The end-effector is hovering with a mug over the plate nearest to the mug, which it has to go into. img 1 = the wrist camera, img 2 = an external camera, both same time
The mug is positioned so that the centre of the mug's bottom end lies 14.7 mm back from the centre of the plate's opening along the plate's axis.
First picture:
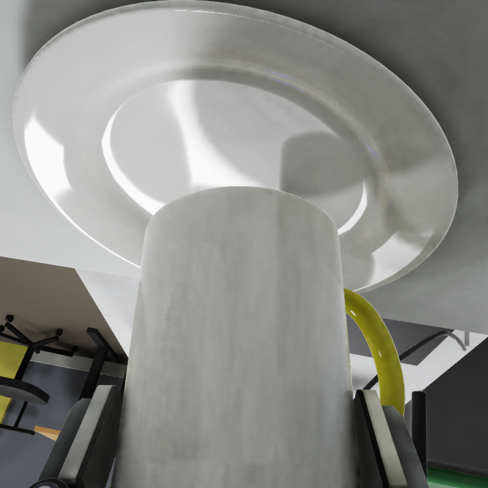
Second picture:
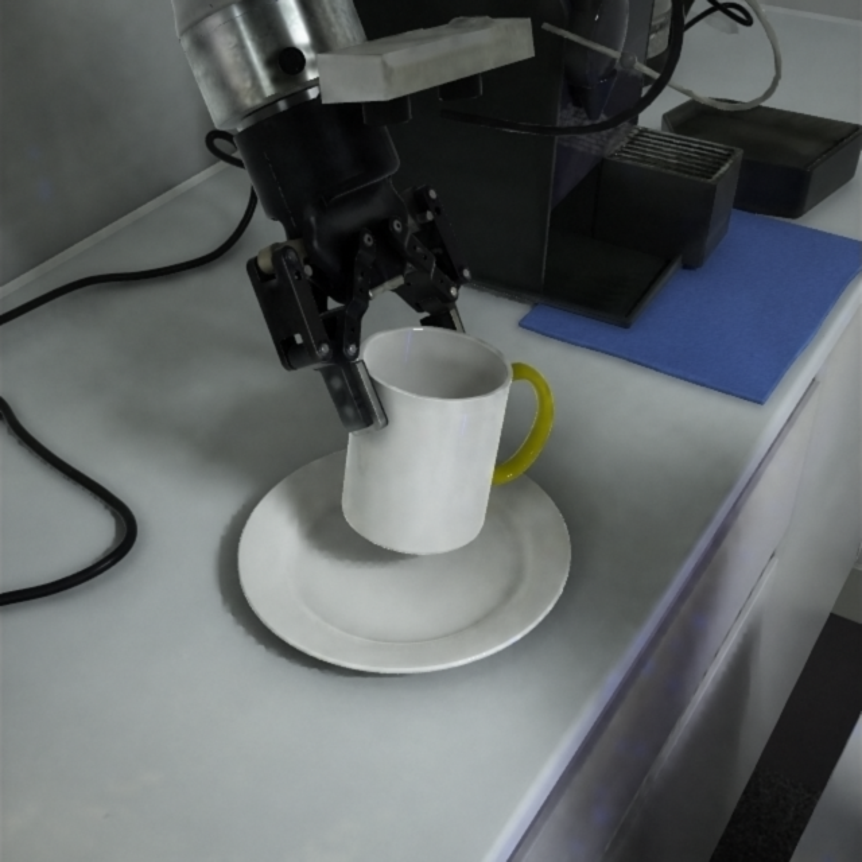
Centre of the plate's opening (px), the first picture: (227, 207)
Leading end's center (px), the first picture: (242, 237)
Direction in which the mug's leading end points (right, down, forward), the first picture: [0.02, -0.88, 0.48]
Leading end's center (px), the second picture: (412, 513)
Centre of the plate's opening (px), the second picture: (404, 542)
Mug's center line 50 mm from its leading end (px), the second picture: (423, 438)
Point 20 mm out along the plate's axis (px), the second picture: (403, 516)
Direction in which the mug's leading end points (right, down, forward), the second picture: [-0.13, 0.85, 0.51]
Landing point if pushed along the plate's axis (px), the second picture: (413, 532)
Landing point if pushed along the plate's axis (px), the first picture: (248, 210)
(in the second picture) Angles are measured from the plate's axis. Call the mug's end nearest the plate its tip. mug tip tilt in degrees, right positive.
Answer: -8
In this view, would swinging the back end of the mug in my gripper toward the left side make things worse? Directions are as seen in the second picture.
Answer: No
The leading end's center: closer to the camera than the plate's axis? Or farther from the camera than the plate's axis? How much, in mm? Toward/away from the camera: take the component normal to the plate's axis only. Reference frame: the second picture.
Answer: Farther, 8.1 mm
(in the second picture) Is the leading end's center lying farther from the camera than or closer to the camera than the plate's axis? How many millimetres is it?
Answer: Farther, 8.1 mm
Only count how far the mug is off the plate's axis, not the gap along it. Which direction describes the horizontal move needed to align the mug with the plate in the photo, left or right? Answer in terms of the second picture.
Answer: Left
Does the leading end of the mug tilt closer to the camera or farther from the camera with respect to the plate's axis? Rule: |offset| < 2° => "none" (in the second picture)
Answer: Closer
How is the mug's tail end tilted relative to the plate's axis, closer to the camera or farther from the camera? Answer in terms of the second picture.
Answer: Farther
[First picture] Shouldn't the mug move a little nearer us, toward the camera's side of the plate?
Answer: No
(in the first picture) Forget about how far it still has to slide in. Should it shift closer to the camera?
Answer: No
